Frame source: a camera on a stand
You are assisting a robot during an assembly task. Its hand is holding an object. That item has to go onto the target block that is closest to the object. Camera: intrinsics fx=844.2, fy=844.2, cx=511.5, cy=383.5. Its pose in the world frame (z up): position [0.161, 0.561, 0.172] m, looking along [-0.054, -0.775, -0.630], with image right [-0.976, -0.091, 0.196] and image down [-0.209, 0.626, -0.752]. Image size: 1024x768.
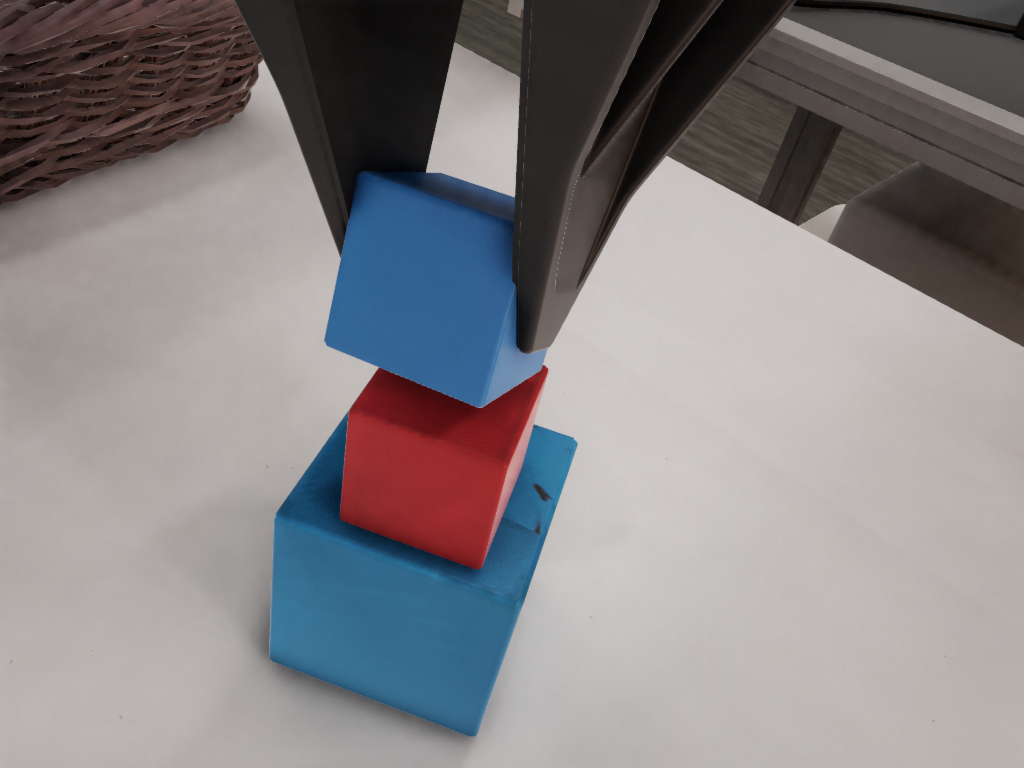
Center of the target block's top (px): (455, 386)
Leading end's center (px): (438, 359)
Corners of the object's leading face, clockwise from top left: (320, 345), (403, 318), (541, 371), (481, 411)
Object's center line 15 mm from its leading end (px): (459, 277)
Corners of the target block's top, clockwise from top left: (411, 317), (551, 365), (508, 467), (345, 410)
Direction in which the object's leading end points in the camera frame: [-0.27, 0.91, 0.32]
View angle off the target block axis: 50°
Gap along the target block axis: 6 mm
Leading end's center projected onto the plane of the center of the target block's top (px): (433, 385)

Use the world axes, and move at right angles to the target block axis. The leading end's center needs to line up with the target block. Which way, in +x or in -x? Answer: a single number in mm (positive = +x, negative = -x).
-4

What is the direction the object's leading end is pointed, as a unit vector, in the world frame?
[0.05, 0.34, -0.94]

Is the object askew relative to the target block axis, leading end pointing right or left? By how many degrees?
4° left

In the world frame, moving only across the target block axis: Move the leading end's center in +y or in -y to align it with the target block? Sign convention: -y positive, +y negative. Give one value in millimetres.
1

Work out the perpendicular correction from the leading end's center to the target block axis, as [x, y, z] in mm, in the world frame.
[-3.8, -1.0, 0.0]

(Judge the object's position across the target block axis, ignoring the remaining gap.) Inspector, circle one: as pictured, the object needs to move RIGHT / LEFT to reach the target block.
Right

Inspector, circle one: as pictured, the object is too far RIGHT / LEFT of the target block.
Left

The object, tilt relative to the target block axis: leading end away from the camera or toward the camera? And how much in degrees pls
20° toward

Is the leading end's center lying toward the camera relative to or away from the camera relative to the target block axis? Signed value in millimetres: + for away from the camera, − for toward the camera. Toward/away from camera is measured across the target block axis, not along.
-1

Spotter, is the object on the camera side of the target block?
Yes

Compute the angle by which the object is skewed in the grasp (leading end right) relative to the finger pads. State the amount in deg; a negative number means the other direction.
0

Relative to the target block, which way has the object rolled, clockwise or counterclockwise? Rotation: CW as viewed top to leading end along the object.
Clockwise

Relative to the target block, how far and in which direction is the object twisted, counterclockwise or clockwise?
It's twisted 10° clockwise.

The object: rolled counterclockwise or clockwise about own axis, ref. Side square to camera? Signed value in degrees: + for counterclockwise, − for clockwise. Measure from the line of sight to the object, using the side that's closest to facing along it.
-21
